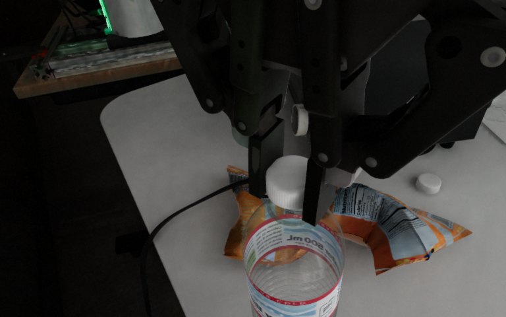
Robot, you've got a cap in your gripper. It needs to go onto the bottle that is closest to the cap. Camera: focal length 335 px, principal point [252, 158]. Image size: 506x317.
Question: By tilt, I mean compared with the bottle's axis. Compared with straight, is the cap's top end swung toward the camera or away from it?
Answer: The top end is swung toward the camera.
